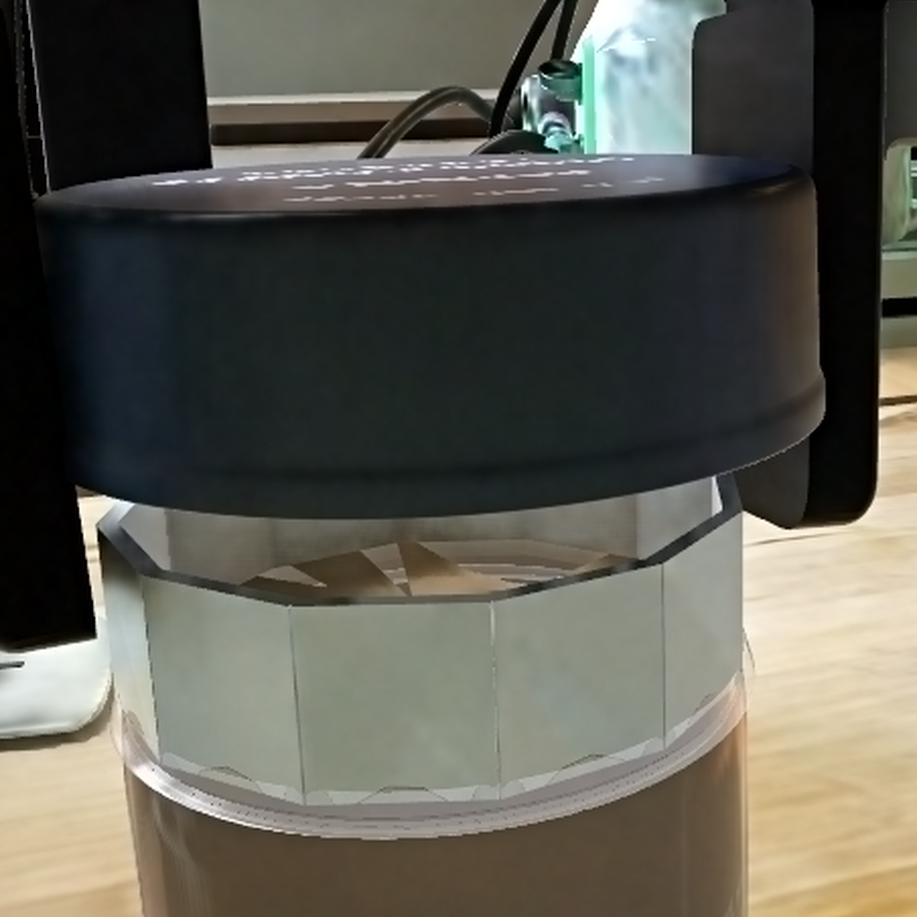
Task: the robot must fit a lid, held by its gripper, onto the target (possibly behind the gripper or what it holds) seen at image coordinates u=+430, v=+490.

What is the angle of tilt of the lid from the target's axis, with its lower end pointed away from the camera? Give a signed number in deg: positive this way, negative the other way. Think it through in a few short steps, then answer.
If it were straight, the lid would be seen about 76° from end-on
It's seen about 78° from end-on
Its back end leans 78 - 76 = 2° further from the camera, so its lower end points nearer to the camera
Final answer: -2

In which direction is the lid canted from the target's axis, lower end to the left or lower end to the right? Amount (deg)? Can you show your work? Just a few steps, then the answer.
Lower end at [445, 414]
10 mm back along its center line: [437, 269]
If it were straight, that would be at [439, 269]
The difference has a component of 1.8 px to the left
At about 15.05 px/mm, that's 1.8 / 15.05 = 0.1 mm
Its back end leans asin(0.1 / 10) = 1° that way, so its lower end points to the right
Final answer: 1° right

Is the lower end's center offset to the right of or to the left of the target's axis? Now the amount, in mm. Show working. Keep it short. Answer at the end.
Lower end at [445, 414], target at [430, 490]
Gap along the axis ≈ 6.8 mm
Pushed straight on, it lands at [450, 508]
Its miss has a component of 18.9 px to the right
Scale that way ≈ 14.2 px/mm
Offset = 18.9 / 14.2 = 1.3 mm
Final answer: 1.3 mm right

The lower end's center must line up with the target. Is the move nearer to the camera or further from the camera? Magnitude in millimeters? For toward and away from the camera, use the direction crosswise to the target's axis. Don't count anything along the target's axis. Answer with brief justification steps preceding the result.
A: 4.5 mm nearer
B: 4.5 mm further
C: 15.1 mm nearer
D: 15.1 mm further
Lower end at [445, 414], target at [430, 490]
Gap along the axis ≈ 6.8 mm
Pushed straight on, it lands at [450, 508]
Its miss has a component of 18.7 px nearer to the camera
Scale that way ≈ 4.18 px/mm
Offset = 18.7 / 4.18 = 4.5 mm
Final answer: B

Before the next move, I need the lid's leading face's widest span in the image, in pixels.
778

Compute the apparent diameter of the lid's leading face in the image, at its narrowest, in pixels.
169

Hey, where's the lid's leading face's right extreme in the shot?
[814, 393]

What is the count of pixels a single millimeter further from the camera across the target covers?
4.0

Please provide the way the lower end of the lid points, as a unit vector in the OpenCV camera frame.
[0.03, 0.97, 0.24]

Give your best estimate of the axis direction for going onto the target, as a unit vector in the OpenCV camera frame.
[0.01, 0.96, 0.27]
